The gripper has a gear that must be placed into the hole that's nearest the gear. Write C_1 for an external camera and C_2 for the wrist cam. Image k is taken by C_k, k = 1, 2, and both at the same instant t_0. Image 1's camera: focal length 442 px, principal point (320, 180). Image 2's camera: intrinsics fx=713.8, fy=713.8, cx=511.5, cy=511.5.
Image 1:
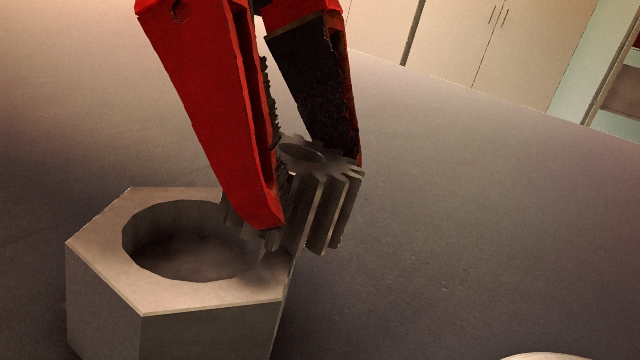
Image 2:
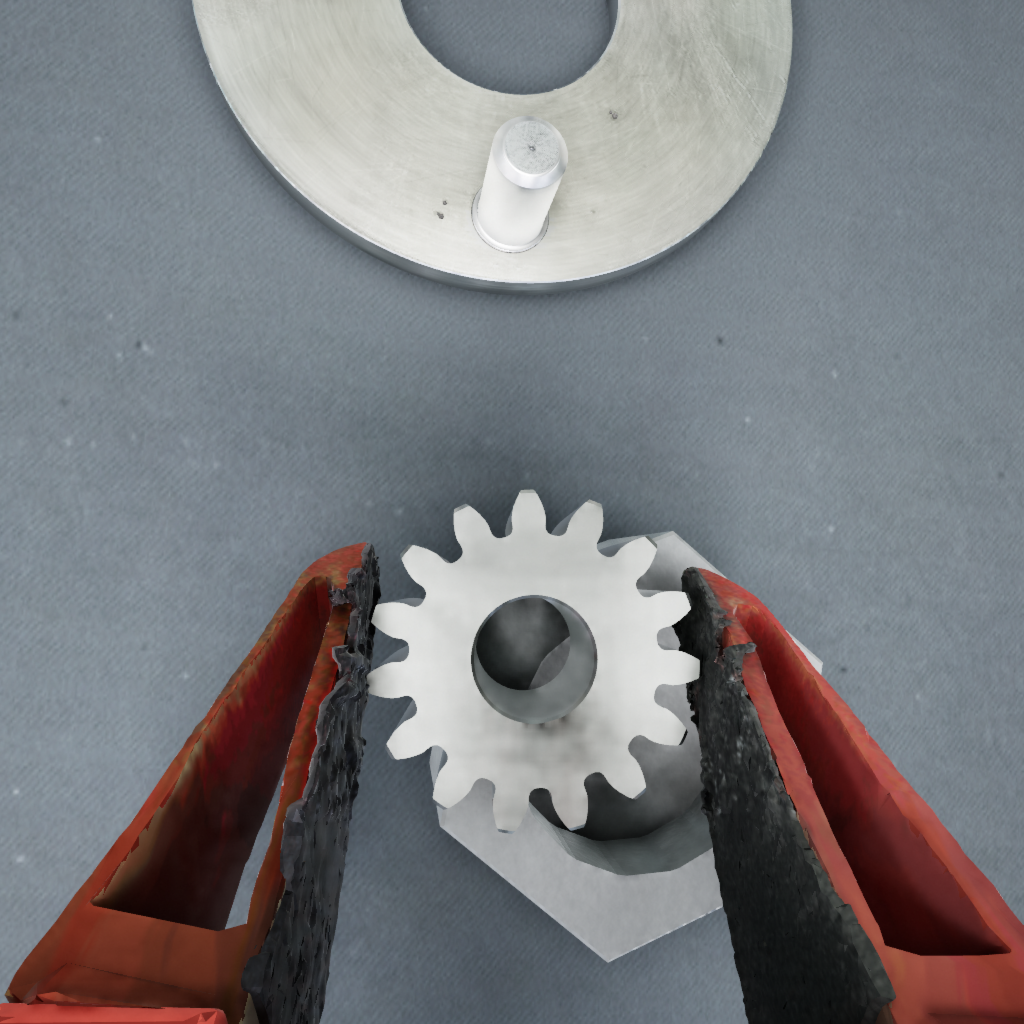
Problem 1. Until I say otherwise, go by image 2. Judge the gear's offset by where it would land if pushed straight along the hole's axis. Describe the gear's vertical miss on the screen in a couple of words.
Too far up

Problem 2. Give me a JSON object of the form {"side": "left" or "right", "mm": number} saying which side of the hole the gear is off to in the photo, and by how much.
{"side": "left", "mm": 21}

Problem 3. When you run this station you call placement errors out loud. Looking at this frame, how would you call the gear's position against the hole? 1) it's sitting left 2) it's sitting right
1

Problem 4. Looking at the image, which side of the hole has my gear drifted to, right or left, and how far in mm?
Left, 21 mm

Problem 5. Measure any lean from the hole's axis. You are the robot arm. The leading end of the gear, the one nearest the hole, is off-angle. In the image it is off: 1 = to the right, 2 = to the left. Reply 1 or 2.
1
